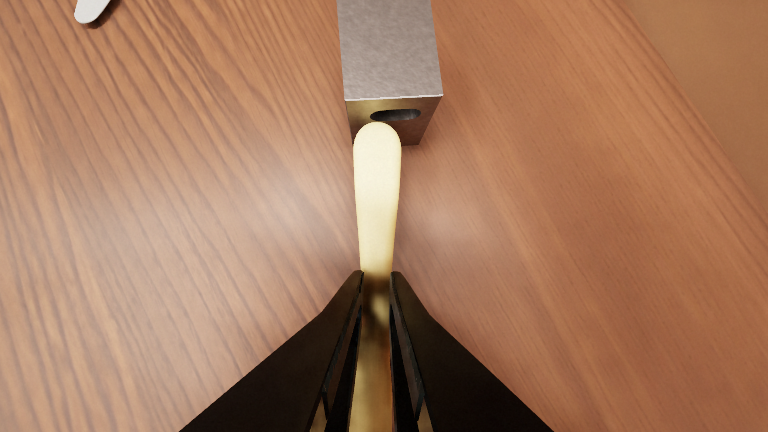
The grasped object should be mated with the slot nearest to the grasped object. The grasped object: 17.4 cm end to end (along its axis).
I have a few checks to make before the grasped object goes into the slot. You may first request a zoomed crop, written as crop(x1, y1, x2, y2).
crop(260, 60, 490, 290)
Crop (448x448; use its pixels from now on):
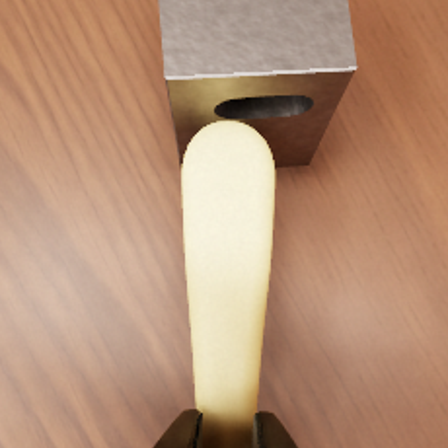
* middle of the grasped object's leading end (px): x=228, y=123
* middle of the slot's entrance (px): x=264, y=107
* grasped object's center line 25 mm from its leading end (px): x=228, y=222
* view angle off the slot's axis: 60.2°
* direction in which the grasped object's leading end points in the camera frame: [0.00, -0.99, 0.12]
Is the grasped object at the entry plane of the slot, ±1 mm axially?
yes
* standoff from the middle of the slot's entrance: 0.2 mm
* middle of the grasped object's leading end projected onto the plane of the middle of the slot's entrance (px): x=228, y=122
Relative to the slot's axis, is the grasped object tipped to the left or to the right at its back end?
left
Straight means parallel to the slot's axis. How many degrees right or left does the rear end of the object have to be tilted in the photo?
5.4° right.
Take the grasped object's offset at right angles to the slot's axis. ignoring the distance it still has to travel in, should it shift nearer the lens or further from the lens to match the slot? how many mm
nearer the lens, 4.7 mm
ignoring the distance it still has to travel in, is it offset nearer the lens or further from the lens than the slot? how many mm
further from the lens, 4.7 mm
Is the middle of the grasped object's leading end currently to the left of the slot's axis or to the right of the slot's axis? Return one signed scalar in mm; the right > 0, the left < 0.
-8.8
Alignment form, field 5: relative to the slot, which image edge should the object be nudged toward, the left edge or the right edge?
Right edge
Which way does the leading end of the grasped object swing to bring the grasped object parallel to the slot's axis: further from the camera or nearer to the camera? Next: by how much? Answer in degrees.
nearer, 0.6°
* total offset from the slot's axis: 10.0 mm
